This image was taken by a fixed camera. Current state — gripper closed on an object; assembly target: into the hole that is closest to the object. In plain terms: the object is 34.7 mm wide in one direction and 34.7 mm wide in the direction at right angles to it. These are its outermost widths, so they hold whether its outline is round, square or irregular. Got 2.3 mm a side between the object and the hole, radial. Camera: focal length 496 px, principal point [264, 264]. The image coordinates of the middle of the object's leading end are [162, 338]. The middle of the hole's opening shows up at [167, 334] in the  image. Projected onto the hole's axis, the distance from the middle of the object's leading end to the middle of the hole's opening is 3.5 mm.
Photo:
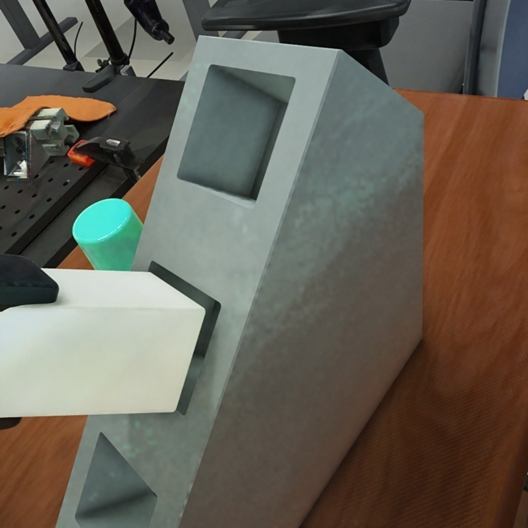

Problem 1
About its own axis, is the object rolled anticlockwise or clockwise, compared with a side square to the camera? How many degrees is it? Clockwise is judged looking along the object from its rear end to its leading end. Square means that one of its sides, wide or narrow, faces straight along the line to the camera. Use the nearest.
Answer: Clockwise, 24 degrees
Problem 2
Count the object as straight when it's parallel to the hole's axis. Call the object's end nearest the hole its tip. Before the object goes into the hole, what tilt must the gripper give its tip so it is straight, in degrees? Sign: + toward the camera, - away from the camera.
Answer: -4°
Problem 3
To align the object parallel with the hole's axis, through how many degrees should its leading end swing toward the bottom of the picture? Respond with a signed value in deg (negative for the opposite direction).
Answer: -2
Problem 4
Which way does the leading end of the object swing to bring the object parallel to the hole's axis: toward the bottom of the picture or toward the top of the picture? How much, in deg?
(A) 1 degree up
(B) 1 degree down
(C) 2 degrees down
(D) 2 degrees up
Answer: D
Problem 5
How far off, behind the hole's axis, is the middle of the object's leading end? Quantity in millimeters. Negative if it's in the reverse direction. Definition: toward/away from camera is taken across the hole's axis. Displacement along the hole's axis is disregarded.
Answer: -1.8
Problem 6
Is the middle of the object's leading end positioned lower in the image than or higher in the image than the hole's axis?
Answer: Lower
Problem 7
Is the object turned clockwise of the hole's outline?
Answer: No.
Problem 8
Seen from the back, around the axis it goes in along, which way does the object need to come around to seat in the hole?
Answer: Clockwise
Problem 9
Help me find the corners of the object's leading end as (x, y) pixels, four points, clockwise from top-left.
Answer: [150, 271], [207, 309], [175, 413], [124, 362]
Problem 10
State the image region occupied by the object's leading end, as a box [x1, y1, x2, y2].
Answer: [124, 271, 207, 413]
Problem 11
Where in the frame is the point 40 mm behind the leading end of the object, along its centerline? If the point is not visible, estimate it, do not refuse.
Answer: [38, 337]
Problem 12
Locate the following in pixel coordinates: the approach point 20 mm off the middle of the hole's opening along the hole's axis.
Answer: [115, 335]
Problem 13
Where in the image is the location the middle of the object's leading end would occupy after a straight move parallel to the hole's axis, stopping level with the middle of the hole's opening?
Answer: [170, 337]
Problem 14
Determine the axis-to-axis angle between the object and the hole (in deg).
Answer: 4 degrees
